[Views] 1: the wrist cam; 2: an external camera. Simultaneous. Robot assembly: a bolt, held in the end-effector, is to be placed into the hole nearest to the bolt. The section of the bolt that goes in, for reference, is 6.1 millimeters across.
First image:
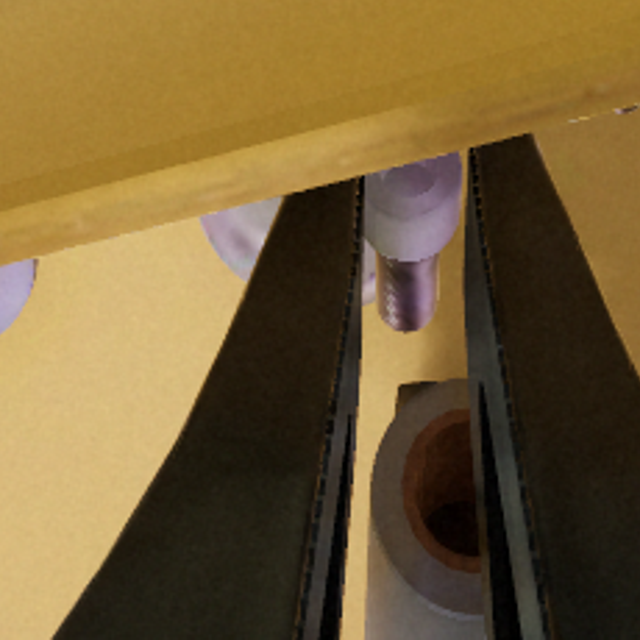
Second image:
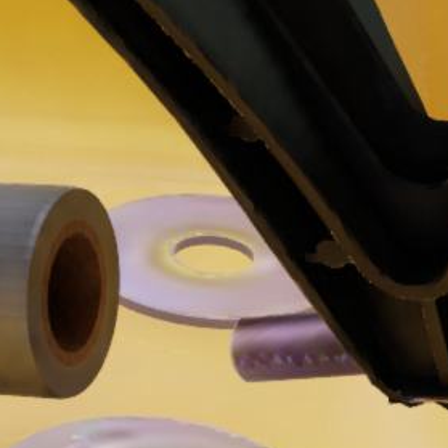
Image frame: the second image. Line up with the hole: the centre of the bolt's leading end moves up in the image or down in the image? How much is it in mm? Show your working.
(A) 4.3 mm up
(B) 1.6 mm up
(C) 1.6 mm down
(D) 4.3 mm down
Leading end at [241, 350], hole at [74, 292]
Gap along the axis ≈ 12.3 mm
Pushed straight in, it lands at [121, 342]
Its miss has a component of 46.1 px down in the image
Scale that way ≈ 10.8 px/mm
Offset = 46.1 / 10.8 = 4.3 mm
=> A
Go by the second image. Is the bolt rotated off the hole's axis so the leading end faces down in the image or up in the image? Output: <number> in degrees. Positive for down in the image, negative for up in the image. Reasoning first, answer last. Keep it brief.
Leading end at [241, 350]
10 mm back along its center line: [339, 343]
If it were straight, that would be at [341, 356]
The difference has a component of 13.6 px up in the image
At about 10.9 px/mm, that's 13.6 / 10.9 = 1.2 mm
Its tail end leans asin(1.2 / 10) = 7° that way, so its leading end points down in the image
=> 7
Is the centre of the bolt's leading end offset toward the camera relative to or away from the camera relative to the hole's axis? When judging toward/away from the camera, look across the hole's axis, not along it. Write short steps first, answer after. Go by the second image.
The second image: leading end at [241, 350], hole at [74, 292]
The first image: leading end at [407, 301], hole at [471, 485]
Let g be the gap along the axis, d the offset away from the second image's camera, and s the offset downward in the second image
s ≈ 4.3 mm
In the second image it looks 15.7 mm out along the axis: 0.9 g + 0.44 d = 15.7
In the first image it looks -8.1 mm across the axis (right is positive): -0.92 d + 0.39 s = -8.1
Solving: g = 12.2 mm, d = 10.6 mm
=> away
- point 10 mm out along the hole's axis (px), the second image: [174, 299]
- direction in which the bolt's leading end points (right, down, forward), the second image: [-0.93, 0.08, 0.37]
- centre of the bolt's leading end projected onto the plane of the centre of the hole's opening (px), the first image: [402, 380]
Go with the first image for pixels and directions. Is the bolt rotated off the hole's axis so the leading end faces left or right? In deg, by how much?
right, 1°
